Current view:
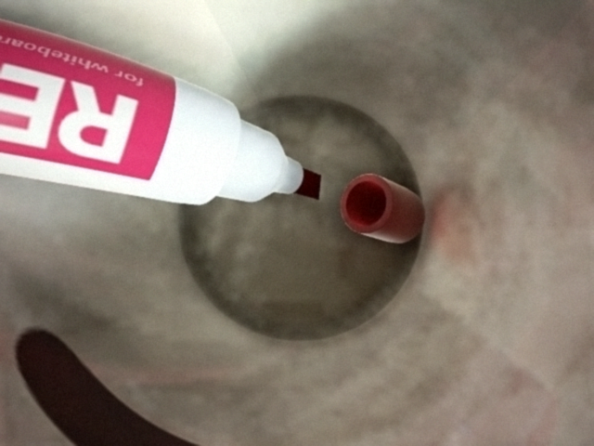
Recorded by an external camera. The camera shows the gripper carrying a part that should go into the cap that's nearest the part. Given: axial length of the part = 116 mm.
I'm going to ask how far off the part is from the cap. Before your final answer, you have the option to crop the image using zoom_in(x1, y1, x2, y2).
zoom_in(200, 10, 470, 280)
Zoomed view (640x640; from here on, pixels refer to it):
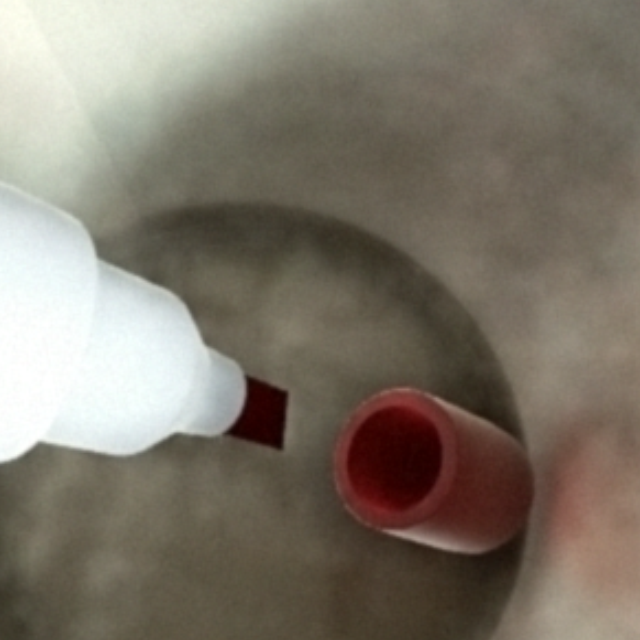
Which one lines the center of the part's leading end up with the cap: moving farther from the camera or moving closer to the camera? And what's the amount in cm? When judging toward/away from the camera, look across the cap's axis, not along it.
farther, 0.29 cm
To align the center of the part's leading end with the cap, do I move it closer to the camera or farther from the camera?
farther
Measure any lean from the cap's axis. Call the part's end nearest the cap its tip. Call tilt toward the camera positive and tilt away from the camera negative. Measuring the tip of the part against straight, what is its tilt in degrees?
+2°
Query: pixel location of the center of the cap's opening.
(393, 458)
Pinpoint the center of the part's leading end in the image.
(275, 424)
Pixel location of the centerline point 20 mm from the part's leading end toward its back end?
(78, 362)
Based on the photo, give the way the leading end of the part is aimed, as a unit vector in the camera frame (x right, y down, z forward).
[0.67, 0.12, 0.73]
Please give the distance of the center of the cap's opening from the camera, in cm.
8.3 cm
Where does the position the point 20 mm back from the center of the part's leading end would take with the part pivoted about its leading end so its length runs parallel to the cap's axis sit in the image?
(84, 362)
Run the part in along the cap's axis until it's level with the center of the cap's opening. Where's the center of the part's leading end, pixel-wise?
(412, 471)
